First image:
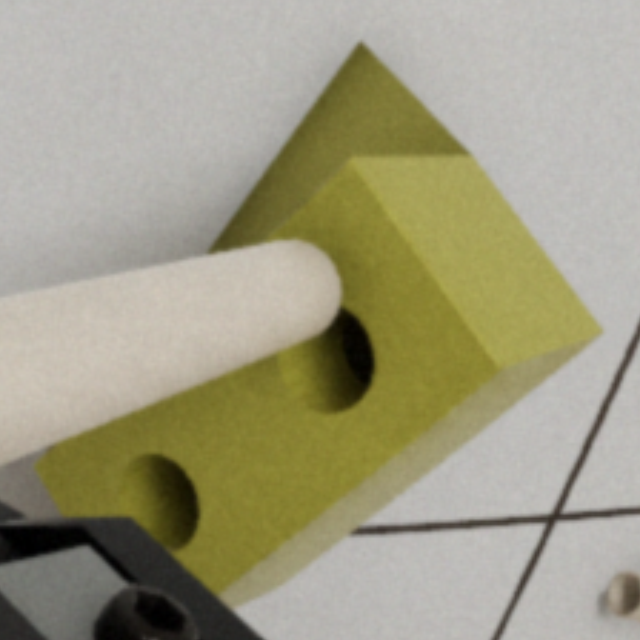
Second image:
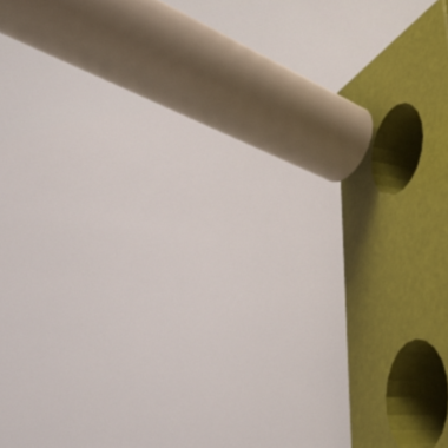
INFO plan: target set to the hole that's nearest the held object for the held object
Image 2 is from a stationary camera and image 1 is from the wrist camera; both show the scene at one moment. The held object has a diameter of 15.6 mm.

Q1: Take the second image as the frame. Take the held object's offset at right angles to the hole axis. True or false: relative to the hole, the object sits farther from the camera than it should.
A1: True

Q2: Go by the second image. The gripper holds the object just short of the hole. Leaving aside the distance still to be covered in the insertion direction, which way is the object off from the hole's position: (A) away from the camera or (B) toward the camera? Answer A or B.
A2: A

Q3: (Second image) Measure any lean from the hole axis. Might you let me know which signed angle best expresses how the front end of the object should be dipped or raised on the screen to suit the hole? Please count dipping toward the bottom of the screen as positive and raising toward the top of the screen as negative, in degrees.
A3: -12°

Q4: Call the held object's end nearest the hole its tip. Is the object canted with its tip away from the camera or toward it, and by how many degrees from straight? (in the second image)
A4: Tip away from the camera, 3°

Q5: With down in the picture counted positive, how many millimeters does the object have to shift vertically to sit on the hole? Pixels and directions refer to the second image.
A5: -1.2 mm
